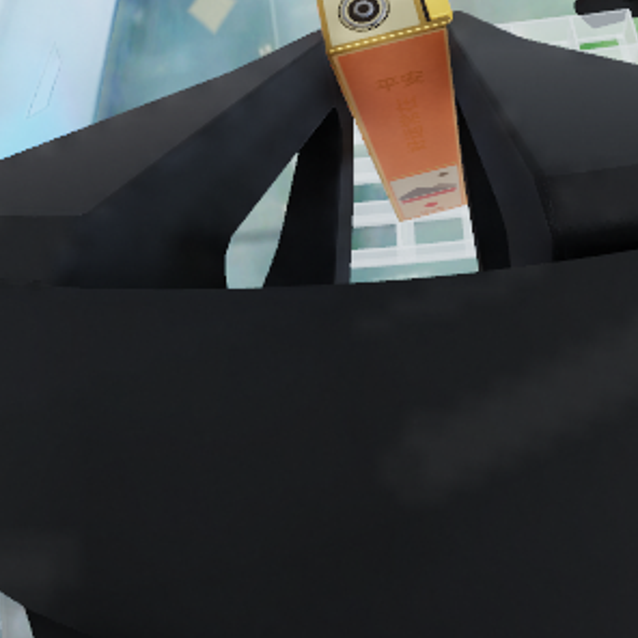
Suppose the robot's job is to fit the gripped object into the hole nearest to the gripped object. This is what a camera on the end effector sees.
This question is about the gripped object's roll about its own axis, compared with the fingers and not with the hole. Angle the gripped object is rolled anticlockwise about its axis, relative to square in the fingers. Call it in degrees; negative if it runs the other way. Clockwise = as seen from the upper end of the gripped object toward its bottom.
9
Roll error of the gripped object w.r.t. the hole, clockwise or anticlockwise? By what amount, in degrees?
Anticlockwise, 9°
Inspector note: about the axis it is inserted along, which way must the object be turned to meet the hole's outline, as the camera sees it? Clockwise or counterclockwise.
clockwise
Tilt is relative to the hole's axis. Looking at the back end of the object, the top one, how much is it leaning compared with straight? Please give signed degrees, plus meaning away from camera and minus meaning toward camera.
-5°
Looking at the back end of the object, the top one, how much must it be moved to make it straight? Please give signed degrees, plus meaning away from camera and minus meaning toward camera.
+5°
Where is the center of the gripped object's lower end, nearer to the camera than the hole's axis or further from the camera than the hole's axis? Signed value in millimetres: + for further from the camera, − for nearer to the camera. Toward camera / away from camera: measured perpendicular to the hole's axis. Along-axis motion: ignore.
-0.5
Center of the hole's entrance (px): (434, 220)
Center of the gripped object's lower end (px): (428, 193)
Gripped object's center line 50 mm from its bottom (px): (405, 104)
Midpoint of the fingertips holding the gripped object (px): (397, 55)
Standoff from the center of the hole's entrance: 20.0 mm
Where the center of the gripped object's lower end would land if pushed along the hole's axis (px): (435, 221)
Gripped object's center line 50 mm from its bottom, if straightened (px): (400, 85)
